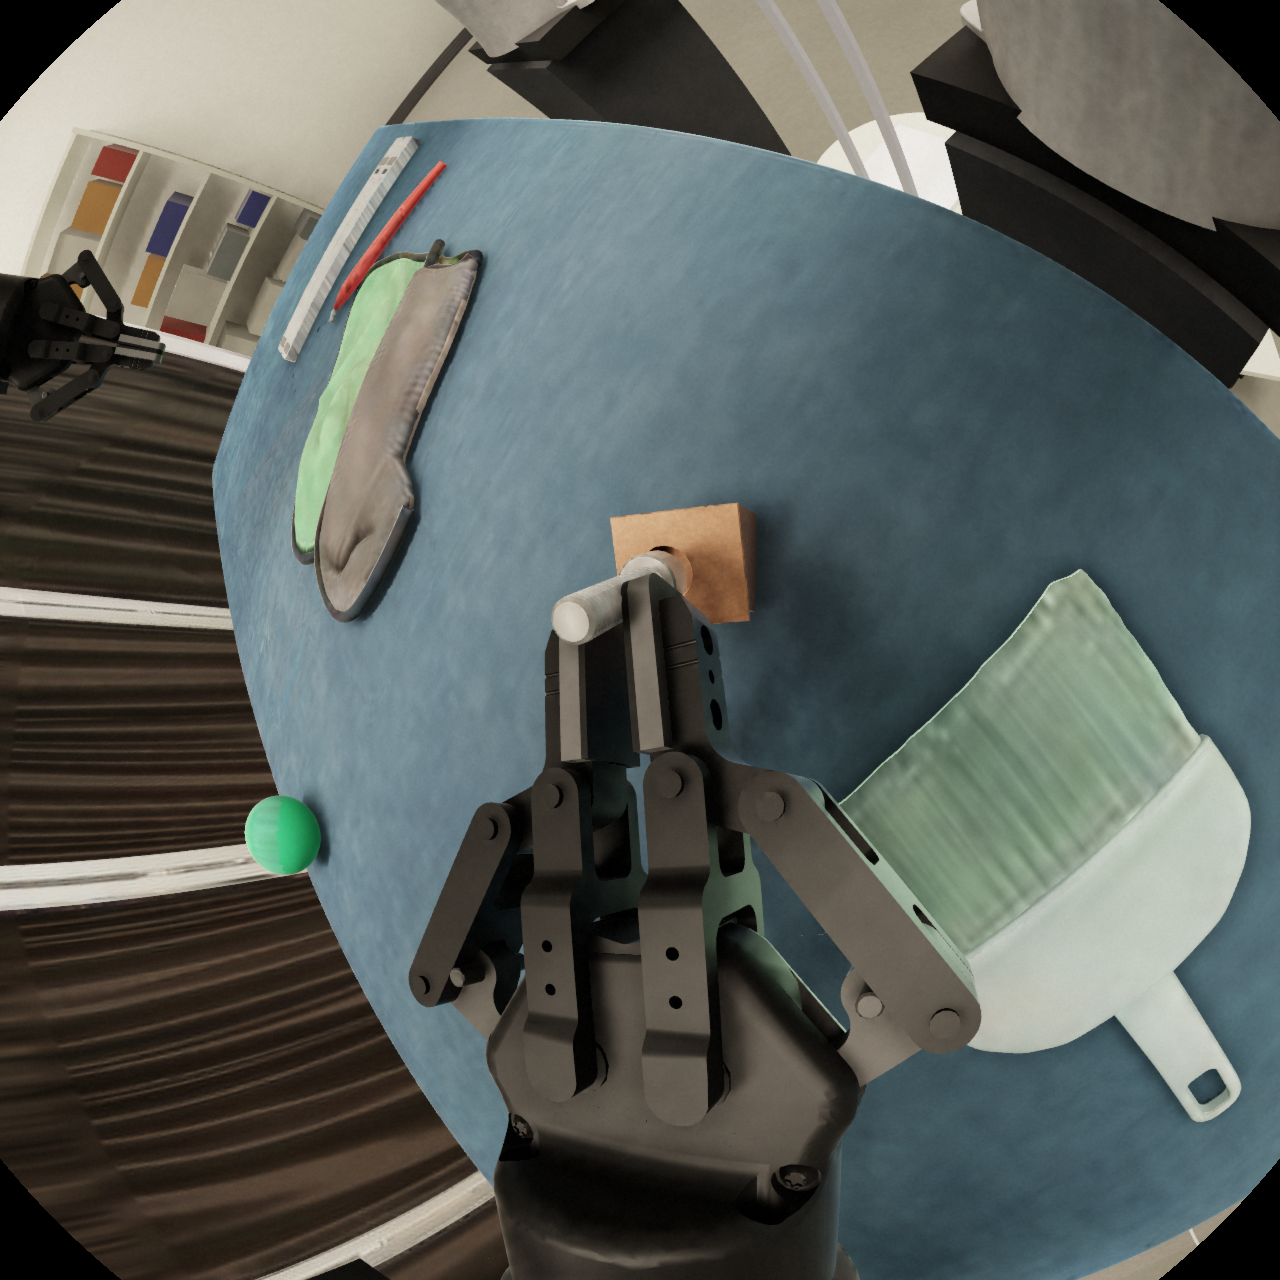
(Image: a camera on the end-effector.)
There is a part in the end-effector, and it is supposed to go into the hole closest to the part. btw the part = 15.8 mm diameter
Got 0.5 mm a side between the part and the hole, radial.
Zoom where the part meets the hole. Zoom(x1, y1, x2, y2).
zoom(550, 490, 720, 660)
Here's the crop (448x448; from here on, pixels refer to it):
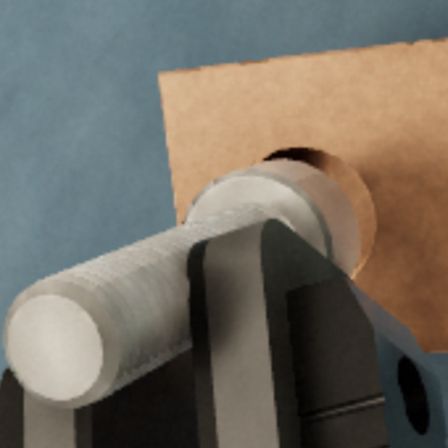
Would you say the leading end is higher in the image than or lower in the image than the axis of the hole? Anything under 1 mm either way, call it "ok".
ok
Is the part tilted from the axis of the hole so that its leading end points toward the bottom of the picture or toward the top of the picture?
Up
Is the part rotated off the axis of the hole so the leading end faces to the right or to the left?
Right
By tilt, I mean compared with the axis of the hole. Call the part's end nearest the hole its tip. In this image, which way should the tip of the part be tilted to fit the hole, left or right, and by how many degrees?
Left, 13 degrees
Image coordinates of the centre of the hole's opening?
[299, 223]
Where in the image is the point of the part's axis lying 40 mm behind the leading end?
[112, 319]
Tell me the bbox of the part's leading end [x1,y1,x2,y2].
[216, 157, 363, 312]
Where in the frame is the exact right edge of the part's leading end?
[363, 240]
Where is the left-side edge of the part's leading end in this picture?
[216, 231]
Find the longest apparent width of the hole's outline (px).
153 px
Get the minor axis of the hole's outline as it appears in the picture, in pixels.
150 px
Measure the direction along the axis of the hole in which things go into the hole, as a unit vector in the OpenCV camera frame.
[0.16, -0.22, 0.96]
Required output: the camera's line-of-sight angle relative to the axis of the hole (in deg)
9°
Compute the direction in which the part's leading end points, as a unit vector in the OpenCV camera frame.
[0.37, -0.26, 0.89]
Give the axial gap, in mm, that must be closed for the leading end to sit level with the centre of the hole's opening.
Hard to tell when looking along the axis: roughly 10 to 28 mm. A side view would help.
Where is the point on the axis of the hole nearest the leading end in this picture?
[283, 238]
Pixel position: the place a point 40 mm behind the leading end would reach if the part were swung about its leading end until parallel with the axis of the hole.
[223, 298]
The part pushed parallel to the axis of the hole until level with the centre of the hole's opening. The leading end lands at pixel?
[304, 220]
